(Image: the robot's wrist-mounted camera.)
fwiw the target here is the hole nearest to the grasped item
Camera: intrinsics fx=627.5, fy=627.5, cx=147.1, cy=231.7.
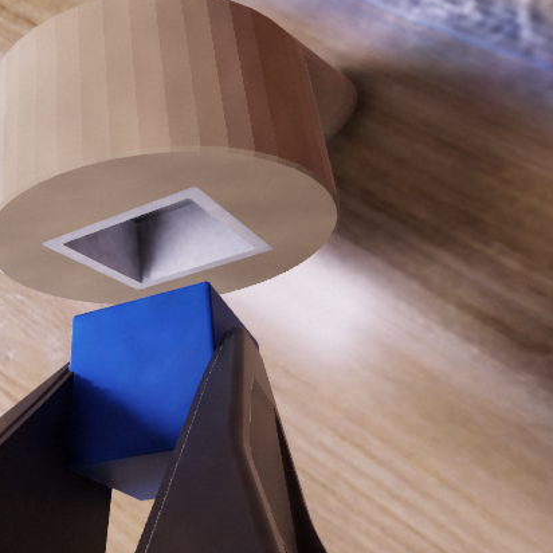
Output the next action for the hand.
Swing the grasped item's back end 2.7° right and 10.2° farther from the camera, pivoting on its leading end. Roll it 6.7° counterclockwise, as seen from its back end. Move the grasped item 5.0 mm farther from the camera. Then guide it straight in.
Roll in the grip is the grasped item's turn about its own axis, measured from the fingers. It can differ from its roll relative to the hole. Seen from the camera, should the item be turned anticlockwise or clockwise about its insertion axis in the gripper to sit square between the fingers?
Clockwise
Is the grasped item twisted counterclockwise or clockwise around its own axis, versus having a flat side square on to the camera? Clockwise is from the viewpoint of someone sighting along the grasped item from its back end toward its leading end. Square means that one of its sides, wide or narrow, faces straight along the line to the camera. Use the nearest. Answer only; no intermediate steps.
Counterclockwise
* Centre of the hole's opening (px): (161, 246)
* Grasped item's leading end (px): (169, 328)
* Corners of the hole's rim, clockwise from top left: (61, 244), (189, 197), (255, 248), (141, 283)
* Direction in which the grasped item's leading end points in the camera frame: [-0.02, -0.81, 0.59]
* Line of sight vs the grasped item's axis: 62.9°
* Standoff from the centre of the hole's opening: 18.3 mm
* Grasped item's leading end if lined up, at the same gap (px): (170, 336)
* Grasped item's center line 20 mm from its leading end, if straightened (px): (179, 446)
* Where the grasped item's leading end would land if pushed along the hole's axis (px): (160, 235)
